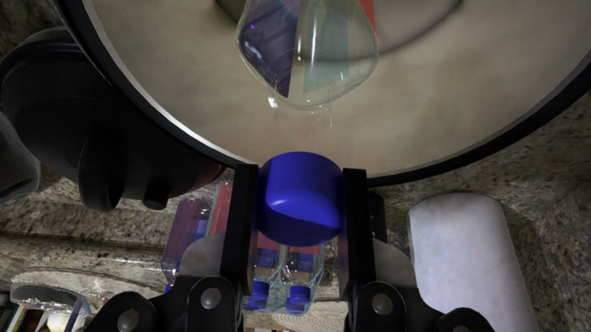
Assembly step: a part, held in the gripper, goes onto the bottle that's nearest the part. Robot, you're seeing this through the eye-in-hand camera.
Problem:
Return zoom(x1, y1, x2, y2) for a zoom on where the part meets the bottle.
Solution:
zoom(180, 40, 400, 260)
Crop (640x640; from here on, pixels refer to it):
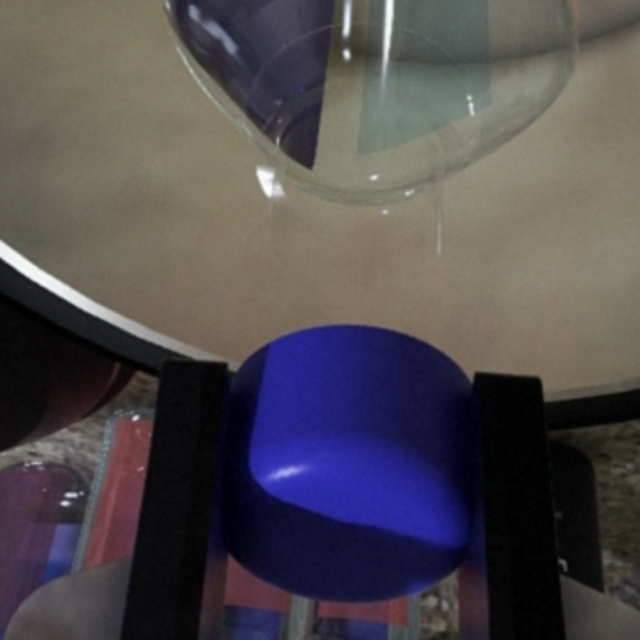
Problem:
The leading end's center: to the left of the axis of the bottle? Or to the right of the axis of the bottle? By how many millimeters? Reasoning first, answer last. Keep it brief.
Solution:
Leading end at (352, 411), bottle at (353, 235)
Gap along the axis ≈ 31.5 mm
Pushed straight on, it lands at (366, 227)
Its miss has a component of 11.8 px to the right
Scale that way ≈ 6.97 px/mm
Offset = 11.8 / 6.97 = 1.7 mm
=> 1.7 mm right
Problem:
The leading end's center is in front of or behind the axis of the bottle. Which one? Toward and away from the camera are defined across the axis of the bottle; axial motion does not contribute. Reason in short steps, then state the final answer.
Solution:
Leading end at (352, 411), bottle at (353, 235)
Gap along the axis ≈ 31.5 mm
Pushed straight on, it lands at (366, 227)
Its miss has a component of 9.4 px toward the viewer
Scale that way ≈ 4.8 px/mm
Offset = 9.4 / 4.8 = 2.0 mm
=> in front
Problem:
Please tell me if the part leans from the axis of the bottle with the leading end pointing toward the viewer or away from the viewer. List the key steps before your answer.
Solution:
Leading end at (352, 411)
20 mm back along its center line: (344, 547)
If it were straight, that would be at (341, 559)
The difference has a component of 10.1 px toward the viewer
At about 3.84 px/mm, that's 10.1 / 3.84 = 2.6 mm
Its rear end leans asin(2.6 / 20) = 7° that way, so its leading end points away from the viewer
=> away
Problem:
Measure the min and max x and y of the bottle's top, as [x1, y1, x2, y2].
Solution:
[266, 170, 443, 293]
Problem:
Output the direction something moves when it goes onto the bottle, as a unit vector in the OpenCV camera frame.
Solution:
[0.07, -0.81, 0.58]
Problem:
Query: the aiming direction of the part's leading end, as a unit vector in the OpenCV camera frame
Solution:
[0.06, -0.73, 0.68]
